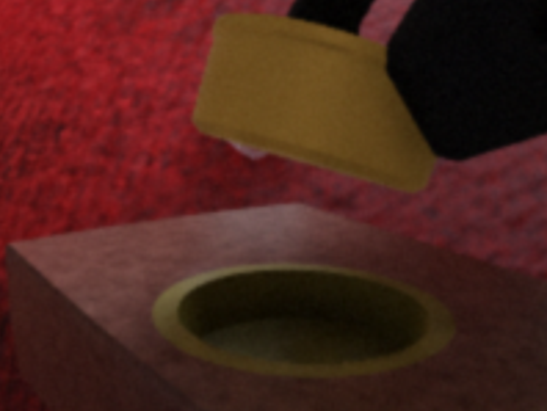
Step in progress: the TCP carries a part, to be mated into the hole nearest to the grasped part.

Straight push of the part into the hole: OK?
Not yet. Tilt the part's rear end 11.7° left and 8.8° toward the camera, pivoting on its leading end. Move the part 1.1 mm right and 1.6 mm toward the camera. Then slide it straight in.
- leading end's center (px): (306, 161)
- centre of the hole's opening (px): (304, 308)
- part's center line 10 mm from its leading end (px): (331, 83)
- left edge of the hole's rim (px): (179, 302)
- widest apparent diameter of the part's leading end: 244 px
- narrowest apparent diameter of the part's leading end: 6 px
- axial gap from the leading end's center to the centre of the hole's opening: 18.1 mm
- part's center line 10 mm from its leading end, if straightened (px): (315, 79)
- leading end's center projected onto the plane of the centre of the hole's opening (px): (295, 303)
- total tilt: 14.6°
